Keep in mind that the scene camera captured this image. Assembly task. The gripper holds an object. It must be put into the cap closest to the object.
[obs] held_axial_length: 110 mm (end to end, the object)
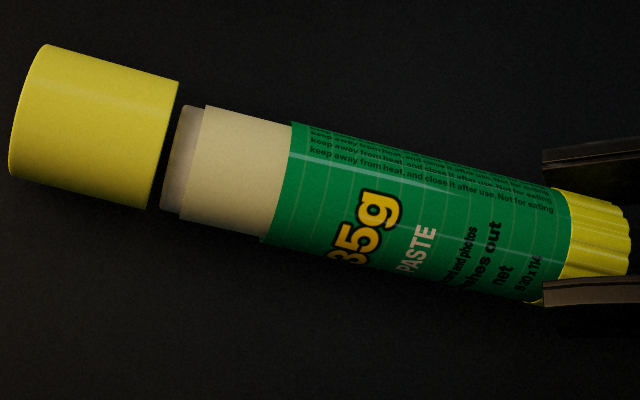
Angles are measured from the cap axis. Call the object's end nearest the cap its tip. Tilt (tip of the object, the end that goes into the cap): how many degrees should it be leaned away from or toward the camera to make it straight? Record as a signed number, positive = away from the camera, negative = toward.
-3°
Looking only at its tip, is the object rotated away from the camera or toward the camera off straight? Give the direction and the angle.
Away from the camera, 3°
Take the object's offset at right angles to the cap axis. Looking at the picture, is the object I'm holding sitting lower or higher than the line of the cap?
lower
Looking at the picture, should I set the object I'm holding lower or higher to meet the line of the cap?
higher
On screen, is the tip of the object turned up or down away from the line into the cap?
down
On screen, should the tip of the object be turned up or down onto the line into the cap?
up
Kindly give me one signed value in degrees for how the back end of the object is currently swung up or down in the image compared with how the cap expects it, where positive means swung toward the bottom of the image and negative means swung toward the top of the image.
-2°
